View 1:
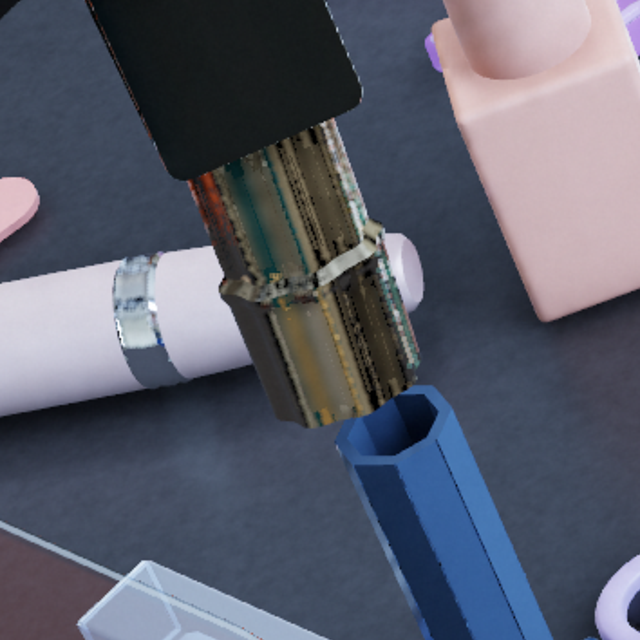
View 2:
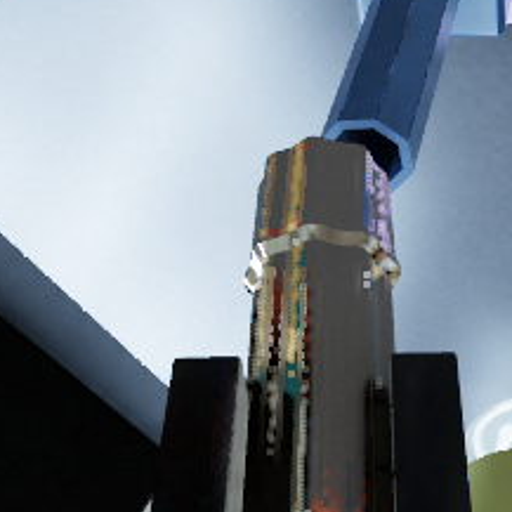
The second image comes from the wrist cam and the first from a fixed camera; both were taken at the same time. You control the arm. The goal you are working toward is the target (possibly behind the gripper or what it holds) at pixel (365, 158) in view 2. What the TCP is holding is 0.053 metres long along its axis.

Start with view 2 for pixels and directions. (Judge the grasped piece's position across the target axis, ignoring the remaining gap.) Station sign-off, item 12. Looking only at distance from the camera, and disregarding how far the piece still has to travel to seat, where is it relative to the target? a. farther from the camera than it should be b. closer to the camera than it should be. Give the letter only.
b
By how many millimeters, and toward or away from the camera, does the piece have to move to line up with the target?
1.5 mm away from the camera.
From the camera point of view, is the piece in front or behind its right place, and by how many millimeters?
In front, 1.5 mm
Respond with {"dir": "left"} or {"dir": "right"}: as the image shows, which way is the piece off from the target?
{"dir": "left"}
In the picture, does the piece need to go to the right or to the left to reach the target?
It needs to go to the right.
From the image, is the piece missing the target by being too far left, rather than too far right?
Yes
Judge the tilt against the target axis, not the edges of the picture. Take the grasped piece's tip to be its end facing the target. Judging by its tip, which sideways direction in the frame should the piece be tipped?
Right
